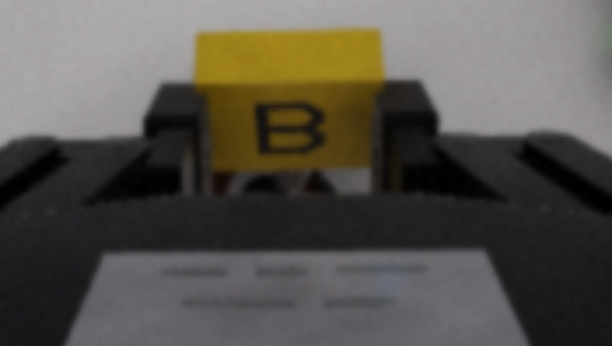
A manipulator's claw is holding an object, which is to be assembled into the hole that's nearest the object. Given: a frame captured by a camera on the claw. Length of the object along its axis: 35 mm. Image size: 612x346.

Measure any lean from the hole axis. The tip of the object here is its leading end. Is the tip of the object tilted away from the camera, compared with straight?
No
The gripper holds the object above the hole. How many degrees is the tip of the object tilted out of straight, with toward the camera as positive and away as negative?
+10°
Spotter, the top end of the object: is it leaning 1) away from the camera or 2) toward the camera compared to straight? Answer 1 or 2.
1
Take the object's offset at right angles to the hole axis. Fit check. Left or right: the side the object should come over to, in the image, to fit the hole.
Left
